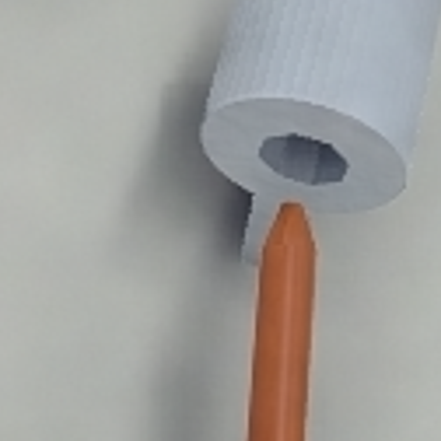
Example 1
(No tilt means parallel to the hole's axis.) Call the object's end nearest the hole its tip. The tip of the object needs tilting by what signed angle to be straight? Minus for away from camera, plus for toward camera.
-6°
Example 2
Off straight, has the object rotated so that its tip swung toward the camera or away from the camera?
Toward the camera
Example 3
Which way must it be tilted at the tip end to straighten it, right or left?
right
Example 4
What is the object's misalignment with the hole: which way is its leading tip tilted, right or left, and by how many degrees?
Left, 9 degrees
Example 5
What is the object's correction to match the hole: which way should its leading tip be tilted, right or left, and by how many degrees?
Right, 9 degrees
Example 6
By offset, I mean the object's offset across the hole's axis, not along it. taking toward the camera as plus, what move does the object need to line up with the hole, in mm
-6.4 mm
